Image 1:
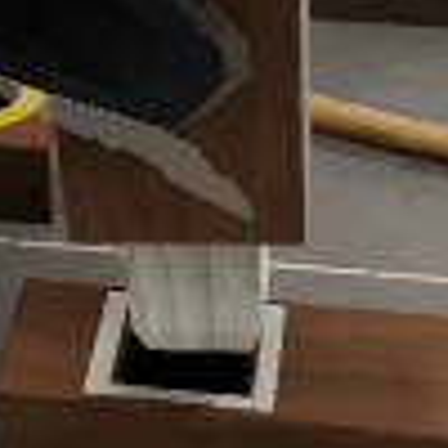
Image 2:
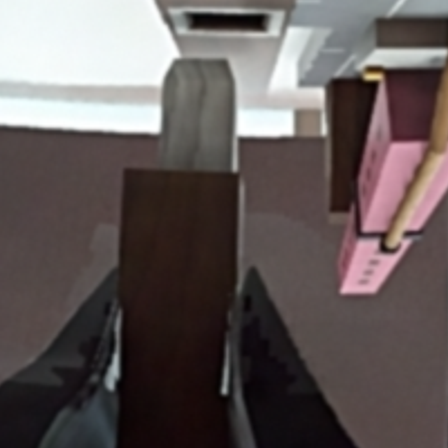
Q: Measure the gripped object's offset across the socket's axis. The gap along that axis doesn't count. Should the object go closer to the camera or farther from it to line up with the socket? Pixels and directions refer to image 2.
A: Closer

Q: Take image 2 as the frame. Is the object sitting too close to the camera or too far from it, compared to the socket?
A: Too far

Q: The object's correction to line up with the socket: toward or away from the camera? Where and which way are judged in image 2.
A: Toward

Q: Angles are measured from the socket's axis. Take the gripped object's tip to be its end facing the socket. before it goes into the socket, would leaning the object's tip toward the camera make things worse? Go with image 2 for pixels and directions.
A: no

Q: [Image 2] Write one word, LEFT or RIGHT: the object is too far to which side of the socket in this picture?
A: LEFT
